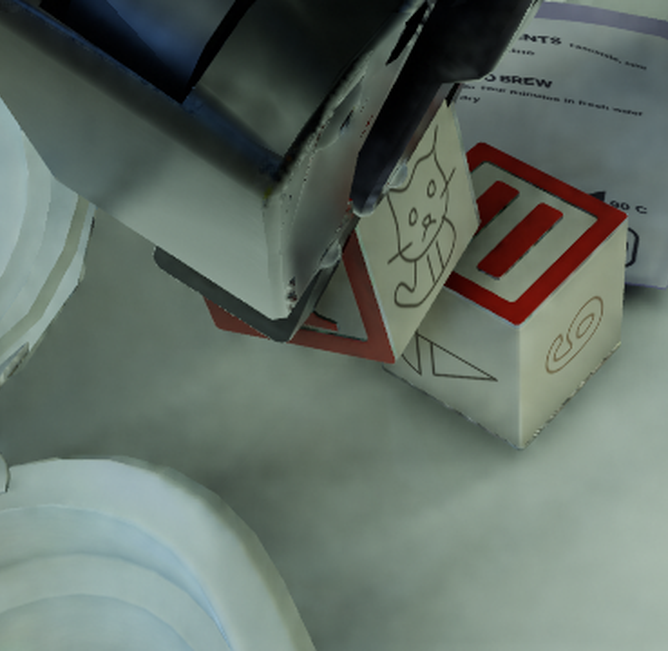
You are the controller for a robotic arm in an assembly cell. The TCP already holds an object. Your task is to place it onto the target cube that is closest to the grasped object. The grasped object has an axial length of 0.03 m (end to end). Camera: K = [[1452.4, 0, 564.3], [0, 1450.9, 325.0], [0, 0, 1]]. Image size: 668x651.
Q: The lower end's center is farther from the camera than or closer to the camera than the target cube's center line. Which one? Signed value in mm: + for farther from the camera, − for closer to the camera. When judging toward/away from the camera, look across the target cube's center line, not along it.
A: -10.7

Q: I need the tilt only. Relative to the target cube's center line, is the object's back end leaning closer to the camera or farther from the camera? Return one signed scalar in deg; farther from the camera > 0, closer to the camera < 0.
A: +5

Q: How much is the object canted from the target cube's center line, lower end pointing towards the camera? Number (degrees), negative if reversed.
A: +5

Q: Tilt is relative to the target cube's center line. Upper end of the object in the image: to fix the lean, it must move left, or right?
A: right

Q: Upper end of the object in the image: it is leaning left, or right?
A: left

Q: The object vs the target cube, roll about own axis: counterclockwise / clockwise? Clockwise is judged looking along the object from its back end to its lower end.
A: counterclockwise

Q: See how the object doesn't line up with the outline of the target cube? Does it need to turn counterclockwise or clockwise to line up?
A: clockwise

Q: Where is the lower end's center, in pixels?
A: (351, 275)

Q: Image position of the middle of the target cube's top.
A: (498, 226)

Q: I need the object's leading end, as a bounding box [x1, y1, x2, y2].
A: [215, 197, 482, 365]

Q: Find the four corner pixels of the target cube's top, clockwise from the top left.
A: (363, 239), (479, 137), (630, 213), (519, 326)

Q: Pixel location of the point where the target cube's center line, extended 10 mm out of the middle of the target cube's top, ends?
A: (497, 179)

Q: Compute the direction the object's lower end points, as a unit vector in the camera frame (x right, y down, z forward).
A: [0.13, 0.70, 0.70]

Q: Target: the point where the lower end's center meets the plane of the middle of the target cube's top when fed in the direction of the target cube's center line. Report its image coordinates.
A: (353, 287)
